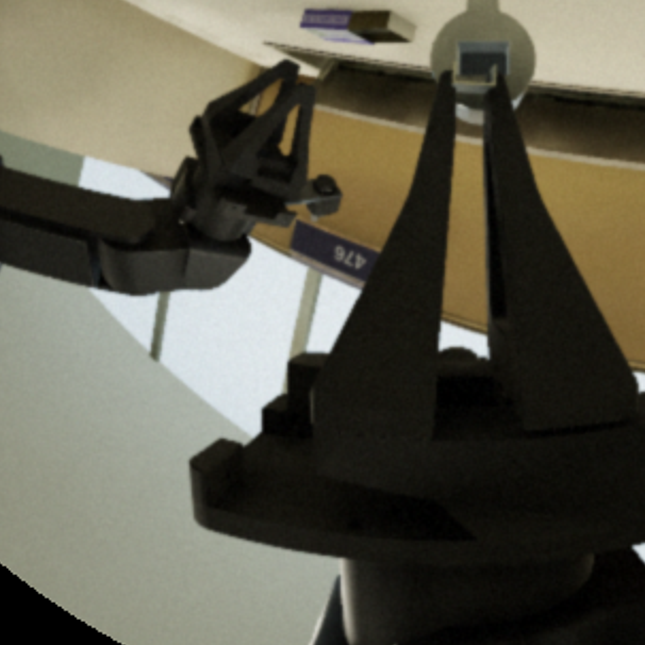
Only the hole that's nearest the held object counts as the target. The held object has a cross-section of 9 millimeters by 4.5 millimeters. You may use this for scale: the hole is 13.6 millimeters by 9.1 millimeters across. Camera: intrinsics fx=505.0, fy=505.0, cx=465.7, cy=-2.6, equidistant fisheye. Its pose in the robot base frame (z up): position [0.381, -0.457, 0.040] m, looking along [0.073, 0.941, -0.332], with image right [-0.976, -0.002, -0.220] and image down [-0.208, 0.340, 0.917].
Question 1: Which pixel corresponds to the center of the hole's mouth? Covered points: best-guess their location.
[483, 58]
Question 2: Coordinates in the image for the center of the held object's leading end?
[469, 84]
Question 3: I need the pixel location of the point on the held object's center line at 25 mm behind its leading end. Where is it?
[474, 73]
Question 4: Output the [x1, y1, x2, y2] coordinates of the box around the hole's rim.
[457, 41, 509, 75]
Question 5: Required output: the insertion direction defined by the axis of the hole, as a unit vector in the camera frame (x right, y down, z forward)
[0.02, 0.34, 0.94]
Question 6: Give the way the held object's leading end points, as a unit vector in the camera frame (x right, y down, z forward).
[-0.04, 0.25, 0.97]
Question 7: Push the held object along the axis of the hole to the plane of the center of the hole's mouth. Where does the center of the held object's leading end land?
[469, 84]
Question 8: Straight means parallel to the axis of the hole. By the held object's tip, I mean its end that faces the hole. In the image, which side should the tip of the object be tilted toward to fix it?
Right
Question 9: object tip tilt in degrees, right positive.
-3
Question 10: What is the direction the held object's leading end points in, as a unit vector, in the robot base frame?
[0.06, 1.00, -0.08]
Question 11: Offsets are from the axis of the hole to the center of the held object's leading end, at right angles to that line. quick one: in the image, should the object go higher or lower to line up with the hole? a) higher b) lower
a
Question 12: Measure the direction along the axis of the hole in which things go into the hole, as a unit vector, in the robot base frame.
[-0.02, 1.00, 0.00]
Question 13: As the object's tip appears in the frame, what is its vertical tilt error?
Tip tilted up
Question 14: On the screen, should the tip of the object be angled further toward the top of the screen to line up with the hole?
No
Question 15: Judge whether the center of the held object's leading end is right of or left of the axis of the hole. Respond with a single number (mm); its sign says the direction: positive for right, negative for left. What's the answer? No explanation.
-3.6
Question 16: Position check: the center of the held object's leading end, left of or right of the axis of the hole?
left
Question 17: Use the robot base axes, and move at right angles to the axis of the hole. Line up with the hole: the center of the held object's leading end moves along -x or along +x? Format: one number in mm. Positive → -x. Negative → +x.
+2.0
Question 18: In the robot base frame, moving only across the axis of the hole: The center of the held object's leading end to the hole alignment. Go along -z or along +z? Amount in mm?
-z, 7.7 mm
